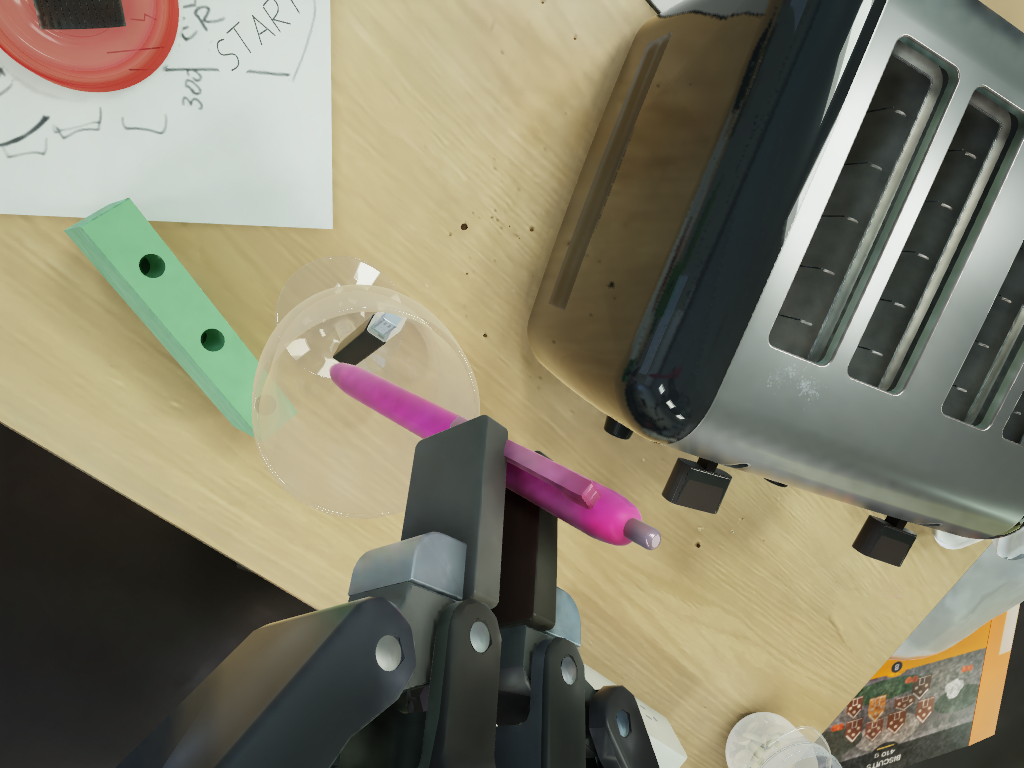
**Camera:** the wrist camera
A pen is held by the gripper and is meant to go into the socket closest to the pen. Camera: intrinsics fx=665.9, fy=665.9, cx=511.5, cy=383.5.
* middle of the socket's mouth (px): (212, 340)
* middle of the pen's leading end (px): (333, 369)
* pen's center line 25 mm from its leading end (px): (364, 386)
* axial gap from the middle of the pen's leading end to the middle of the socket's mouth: 144.5 mm
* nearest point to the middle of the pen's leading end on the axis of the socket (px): (347, 377)
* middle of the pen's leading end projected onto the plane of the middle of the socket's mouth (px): (201, 334)
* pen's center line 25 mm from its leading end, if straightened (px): (370, 379)
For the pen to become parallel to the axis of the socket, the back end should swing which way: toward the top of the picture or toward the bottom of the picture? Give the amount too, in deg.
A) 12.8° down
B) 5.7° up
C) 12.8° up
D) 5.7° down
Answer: B
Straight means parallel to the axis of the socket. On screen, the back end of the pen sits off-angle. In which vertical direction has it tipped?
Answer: Down
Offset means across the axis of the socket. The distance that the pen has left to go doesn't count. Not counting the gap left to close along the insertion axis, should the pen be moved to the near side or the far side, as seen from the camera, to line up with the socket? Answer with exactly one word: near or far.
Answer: far
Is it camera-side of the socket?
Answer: Yes.
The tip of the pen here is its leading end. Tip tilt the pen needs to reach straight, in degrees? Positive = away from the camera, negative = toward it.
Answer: -2.3°
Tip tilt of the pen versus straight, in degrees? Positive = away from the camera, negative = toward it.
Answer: +2.3°
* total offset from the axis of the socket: 6.1 mm
